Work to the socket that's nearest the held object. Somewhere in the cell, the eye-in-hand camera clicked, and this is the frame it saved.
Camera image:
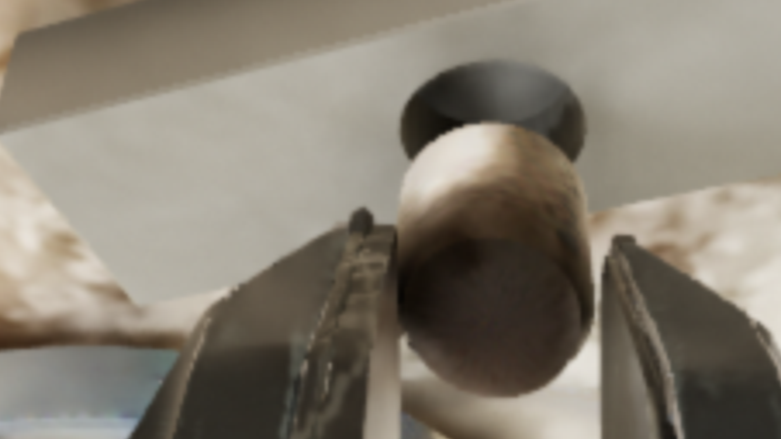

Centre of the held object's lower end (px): (493, 210)
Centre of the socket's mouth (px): (493, 133)
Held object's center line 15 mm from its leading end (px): (489, 307)
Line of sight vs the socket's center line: 46°
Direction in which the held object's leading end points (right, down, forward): [0.07, -0.54, 0.84]
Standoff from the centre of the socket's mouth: 9 mm
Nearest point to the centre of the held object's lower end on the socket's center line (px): (498, 208)
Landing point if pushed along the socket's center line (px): (489, 135)
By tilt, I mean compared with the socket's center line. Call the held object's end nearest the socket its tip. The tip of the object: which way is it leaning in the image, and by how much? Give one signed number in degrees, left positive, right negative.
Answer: -3°
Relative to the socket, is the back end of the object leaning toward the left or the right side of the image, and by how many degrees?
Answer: Toward the left side, 3 degrees
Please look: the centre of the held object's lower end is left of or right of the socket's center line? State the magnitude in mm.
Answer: 0 mm
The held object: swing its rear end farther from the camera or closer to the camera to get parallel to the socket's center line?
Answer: Farther
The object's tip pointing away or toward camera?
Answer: away
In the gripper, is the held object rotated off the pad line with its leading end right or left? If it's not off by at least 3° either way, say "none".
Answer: none
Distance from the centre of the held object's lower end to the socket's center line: 0 mm
